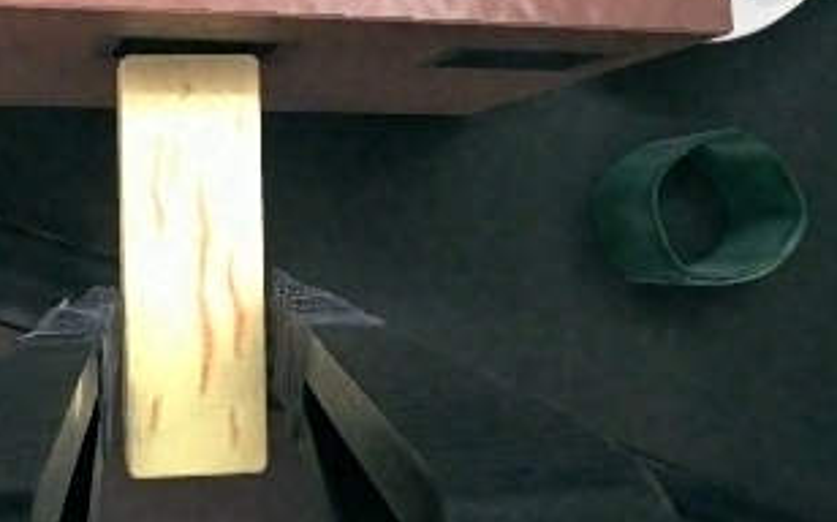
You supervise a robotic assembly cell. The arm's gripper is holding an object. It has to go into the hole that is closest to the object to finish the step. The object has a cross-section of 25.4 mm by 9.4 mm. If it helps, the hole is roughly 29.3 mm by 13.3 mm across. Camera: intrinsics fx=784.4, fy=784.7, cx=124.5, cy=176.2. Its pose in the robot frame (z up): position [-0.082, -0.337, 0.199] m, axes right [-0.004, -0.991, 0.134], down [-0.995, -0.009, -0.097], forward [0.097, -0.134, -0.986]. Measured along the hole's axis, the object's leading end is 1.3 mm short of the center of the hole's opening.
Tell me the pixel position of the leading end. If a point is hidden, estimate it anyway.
[186, 57]
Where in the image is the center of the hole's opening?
[194, 50]
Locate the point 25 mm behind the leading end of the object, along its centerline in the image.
[188, 193]
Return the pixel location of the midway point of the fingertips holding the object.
[190, 300]
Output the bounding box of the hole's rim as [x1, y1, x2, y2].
[111, 37, 282, 61]
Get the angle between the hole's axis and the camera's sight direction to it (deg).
75
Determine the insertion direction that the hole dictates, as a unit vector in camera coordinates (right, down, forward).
[0.00, -1.00, 0.10]
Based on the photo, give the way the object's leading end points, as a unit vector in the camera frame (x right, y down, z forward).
[-0.02, -1.00, 0.01]
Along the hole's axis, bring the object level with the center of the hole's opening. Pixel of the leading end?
[186, 50]
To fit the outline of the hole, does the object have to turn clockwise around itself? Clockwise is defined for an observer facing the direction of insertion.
yes
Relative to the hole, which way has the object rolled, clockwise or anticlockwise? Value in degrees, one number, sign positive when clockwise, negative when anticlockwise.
-4
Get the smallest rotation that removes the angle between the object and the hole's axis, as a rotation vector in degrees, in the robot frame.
[0, 5, -2]
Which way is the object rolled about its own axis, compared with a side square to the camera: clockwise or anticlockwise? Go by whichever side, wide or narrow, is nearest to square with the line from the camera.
clockwise
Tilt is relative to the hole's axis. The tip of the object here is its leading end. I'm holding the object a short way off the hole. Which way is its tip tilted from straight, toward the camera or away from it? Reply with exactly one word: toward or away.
toward
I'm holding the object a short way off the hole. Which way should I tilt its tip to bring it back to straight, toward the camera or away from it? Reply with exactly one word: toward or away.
away
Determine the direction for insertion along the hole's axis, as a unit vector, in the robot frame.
[1.00, 0.00, 0.00]
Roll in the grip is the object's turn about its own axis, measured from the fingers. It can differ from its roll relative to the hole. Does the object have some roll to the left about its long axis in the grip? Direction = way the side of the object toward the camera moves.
no
